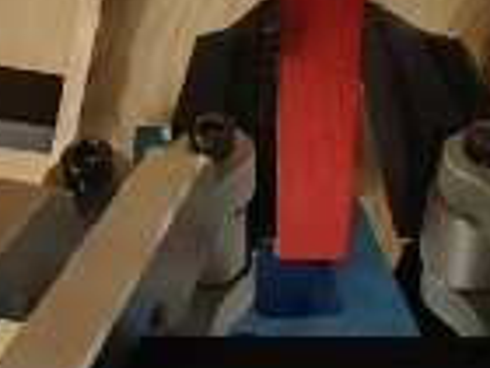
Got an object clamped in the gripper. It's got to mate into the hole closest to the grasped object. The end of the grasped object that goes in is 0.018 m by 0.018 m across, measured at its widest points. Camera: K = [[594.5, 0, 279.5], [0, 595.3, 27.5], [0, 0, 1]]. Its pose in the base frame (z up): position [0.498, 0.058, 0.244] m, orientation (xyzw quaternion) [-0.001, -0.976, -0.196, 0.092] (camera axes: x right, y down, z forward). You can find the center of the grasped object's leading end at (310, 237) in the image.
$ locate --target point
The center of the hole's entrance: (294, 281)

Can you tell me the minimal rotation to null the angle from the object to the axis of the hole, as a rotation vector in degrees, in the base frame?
[-1, 0, -6]
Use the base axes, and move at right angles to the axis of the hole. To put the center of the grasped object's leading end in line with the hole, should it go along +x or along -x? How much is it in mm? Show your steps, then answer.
Move right ≈ -2.2 mm, along [-0.94, 0.08, 0.33]
Move farther from the camera ≈ -8.8 mm, along [-0.33, 0.03, -0.94]
x: -2.2 × -0.94 + -8.8 × -0.33 = 5.0 mm
Final answer: 5.0 mm +x
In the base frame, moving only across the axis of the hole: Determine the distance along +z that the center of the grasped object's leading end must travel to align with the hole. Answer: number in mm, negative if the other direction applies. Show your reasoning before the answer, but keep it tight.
Move right ≈ -2.2 mm, along [-0.94, 0.08, 0.33]
Move farther from the camera ≈ -8.8 mm, along [-0.33, 0.03, -0.94]
z: -2.2 × 0.33 + -8.8 × -0.94 = 7.5 mm
Final answer: 7.5
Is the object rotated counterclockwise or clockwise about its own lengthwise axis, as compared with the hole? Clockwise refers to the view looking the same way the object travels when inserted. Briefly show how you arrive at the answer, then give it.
Across its leading end, its midline runs from (275, 238) to (345, 237)
Matched to the hole, that would run from (275, 241) to (344, 234)
So it's rolled about 8° clockwise
Final answer: Clockwise
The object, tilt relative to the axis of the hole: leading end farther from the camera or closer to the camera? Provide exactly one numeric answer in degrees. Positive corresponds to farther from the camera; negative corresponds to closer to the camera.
1
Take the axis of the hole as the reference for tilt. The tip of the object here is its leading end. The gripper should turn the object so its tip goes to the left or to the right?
So the tip goes to the left.
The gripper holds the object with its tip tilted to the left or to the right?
The tip is tilted to the right.
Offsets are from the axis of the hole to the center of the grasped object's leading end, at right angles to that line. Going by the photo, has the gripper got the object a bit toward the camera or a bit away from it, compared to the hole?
A bit away from the camera, 8.8 mm.
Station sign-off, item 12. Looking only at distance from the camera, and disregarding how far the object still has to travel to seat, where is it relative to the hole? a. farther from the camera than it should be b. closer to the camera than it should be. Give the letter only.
a
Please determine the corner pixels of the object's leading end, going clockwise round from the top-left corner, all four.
(274, 214), (341, 214), (350, 263), (275, 264)
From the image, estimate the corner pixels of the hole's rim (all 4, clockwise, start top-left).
(246, 251), (325, 249), (347, 315), (257, 319)
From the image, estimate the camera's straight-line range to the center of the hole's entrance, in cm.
15.9 cm
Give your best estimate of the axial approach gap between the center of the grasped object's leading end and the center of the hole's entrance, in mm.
6.6
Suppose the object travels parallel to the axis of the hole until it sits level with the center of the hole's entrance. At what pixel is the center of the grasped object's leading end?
(307, 258)
